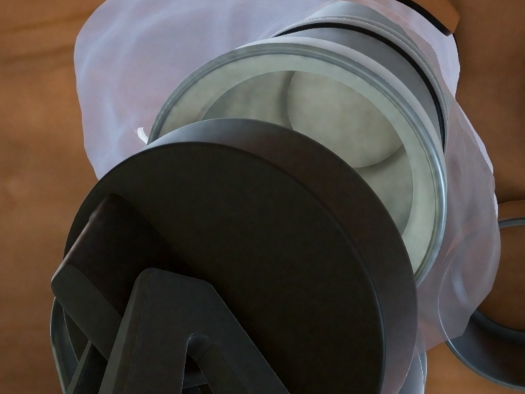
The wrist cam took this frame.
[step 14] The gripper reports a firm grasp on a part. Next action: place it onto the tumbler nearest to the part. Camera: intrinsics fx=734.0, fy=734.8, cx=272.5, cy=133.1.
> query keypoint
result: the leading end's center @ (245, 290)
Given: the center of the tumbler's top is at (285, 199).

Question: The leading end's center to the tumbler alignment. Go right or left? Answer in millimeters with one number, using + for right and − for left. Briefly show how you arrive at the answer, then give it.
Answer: Leading end at (245, 290), tumbler at (285, 199)
Gap along the axis ≈ 13.3 mm
Pushed straight on, it lands at (262, 262)
Its miss has a component of 22.5 px left
Scale that way ≈ 4.3 px/mm
Offset = 22.5 / 4.3 = 5.2 mm
So: 5.2
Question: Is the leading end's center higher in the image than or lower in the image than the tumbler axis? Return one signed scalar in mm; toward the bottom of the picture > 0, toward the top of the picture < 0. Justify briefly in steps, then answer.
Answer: Leading end at (245, 290), tumbler at (285, 199)
Gap along the axis ≈ 13.3 mm
Pushed straight on, it lands at (262, 262)
Its miss has a component of 65.5 px toward the bottom of the picture
Scale that way ≈ 4.06 px/mm
Offset = 65.5 / 4.06 = 16.1 mm
So: 16.1
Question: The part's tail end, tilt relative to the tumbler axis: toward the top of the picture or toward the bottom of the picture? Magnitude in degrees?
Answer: up, 6 deg
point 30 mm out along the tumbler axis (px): (243, 259)
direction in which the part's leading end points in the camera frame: [0.40, -0.16, 0.90]
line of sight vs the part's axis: 34 deg
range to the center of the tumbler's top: 16.3 cm
